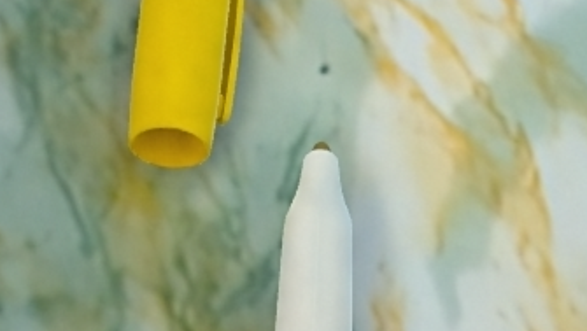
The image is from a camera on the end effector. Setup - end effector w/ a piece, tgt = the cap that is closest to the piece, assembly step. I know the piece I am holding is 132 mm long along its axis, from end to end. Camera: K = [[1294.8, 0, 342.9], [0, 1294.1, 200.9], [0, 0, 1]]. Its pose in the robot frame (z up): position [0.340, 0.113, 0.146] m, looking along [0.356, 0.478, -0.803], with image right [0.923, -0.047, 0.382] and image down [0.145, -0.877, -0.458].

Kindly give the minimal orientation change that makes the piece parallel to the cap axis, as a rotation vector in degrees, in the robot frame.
[3, 0, 1]
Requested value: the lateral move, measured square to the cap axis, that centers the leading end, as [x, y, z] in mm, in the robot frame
[-16.0, 1.3, -12.9]
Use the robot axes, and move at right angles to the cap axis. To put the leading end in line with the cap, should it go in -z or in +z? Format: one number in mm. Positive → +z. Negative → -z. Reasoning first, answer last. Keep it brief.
Move right ≈ -19.0 mm, along [0.96, -0.07, 0.28]
Move away from the camera ≈ 7.8 mm, along [0.28, -0.01, -0.96]
z: -19.0 × 0.28 + 7.8 × -0.96 = -12.8 mm
Final answer: -12.8
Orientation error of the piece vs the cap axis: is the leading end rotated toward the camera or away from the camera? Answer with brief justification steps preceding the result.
If it were straight, the piece would be seen about 58° from end-on
It's seen about 54° from end-on
Its back end leans 58 - 54 = 4° toward the camera, so its leading end points away from the camera
Final answer: Away
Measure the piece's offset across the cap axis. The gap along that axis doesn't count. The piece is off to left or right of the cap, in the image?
Right
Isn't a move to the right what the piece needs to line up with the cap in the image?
No
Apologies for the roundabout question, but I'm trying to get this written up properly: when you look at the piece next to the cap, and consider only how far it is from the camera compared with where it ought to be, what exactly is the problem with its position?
It's too close to the camera
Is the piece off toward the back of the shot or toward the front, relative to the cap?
Toward the front
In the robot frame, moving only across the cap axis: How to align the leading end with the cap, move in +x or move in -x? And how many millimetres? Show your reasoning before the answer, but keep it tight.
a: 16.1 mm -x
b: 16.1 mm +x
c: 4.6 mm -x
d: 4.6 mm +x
Move right ≈ -19.0 mm, along [0.96, -0.07, 0.28]
Move away from the camera ≈ 7.8 mm, along [0.28, -0.01, -0.96]
x: -19.0 × 0.96 + 7.8 × 0.28 = -16.1 mm
Final answer: a
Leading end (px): (321, 142)
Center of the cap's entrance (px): (169, 148)
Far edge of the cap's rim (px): (170, 166)
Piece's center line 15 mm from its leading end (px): (317, 246)
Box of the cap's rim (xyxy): [133, 128, 205, 166]
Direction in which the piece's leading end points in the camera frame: [0.02, -0.84, 0.55]
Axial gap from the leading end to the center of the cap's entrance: 2.3 mm
